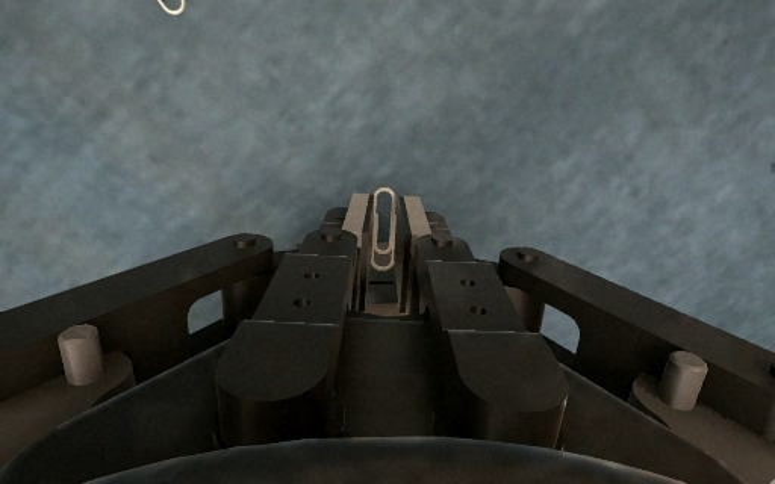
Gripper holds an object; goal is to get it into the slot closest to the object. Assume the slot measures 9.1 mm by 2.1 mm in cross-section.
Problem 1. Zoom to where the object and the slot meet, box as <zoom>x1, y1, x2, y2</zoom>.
<zoom>310, 180, 470, 340</zoom>
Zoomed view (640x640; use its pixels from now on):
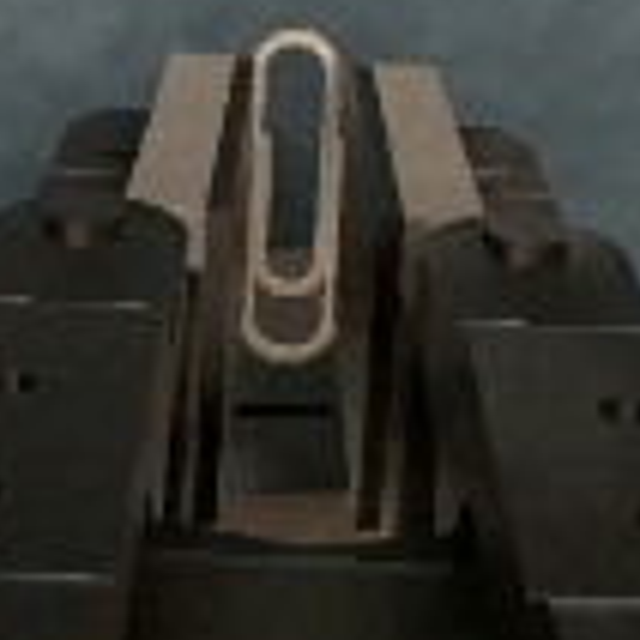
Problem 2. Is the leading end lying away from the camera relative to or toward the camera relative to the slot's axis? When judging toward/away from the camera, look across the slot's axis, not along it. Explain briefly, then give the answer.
Leading end at (285, 360), slot at (281, 409)
Gap along the axis ≈ 2.7 mm
Pushed straight in, it lands at (283, 388)
Its miss has a component of 21.5 px away from the camera
Scale that way ≈ 5.42 px/mm
Offset = 21.5 / 5.42 = 4.0 mm
Final answer: away
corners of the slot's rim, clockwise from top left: (225, 405), (333, 402), (338, 413), (228, 417)
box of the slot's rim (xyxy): [225, 402, 338, 417]
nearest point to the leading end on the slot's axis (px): (283, 381)
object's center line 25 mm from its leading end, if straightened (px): (301, 75)
